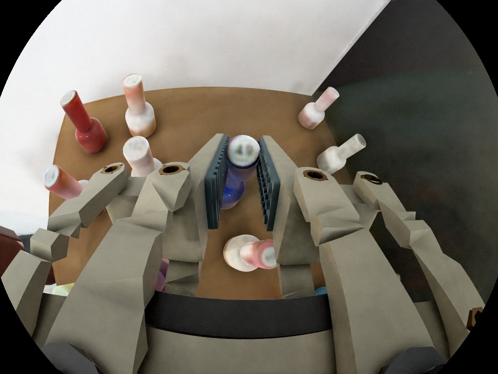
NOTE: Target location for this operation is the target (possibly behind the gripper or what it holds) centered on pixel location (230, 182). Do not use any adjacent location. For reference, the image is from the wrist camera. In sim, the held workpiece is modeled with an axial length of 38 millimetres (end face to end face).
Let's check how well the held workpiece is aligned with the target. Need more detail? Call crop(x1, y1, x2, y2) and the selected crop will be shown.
crop(210, 120, 310, 220)
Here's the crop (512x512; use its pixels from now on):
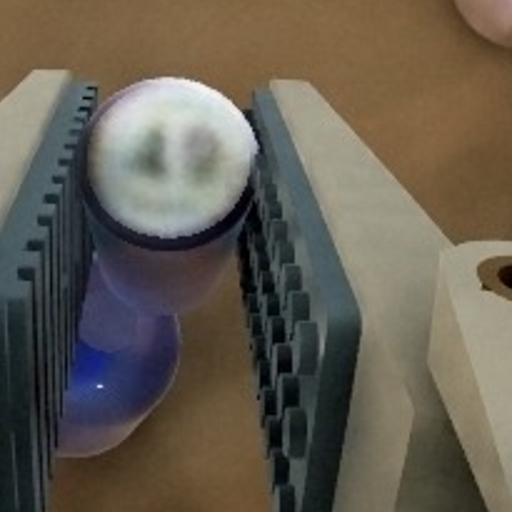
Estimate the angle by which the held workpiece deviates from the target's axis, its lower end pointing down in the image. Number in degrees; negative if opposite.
-12
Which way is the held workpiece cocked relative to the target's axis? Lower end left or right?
right
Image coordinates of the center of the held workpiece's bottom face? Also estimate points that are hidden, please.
(162,252)
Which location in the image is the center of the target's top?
(106,320)
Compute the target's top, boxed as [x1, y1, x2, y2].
[47, 266, 163, 377]
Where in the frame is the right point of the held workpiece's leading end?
(227,257)
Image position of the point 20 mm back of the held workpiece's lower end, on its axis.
(165,211)
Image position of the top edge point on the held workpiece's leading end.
(163,191)
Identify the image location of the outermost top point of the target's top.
(108,266)
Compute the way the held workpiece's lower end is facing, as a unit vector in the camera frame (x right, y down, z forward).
[-0.05, 0.13, 0.99]
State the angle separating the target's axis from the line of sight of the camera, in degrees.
24
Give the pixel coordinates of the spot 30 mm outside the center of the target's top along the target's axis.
(159,238)
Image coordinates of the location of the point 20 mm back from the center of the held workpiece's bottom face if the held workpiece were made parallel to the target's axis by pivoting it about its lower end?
(212,179)
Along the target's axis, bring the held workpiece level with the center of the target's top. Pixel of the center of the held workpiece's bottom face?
(117,319)
